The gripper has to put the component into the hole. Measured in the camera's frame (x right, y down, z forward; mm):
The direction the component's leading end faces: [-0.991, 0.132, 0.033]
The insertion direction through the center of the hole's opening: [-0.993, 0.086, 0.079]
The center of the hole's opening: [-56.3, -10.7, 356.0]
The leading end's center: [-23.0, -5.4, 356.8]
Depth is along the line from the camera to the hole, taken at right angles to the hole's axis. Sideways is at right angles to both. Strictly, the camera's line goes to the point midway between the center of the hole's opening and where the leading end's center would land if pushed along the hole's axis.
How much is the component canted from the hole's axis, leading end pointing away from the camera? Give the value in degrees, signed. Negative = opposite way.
-3
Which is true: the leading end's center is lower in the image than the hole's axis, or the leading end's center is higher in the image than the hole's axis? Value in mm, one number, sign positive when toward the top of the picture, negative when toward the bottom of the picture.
-8
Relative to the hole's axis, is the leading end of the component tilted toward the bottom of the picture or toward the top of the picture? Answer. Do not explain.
down
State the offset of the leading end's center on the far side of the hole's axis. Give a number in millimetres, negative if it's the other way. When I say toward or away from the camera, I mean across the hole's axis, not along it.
3
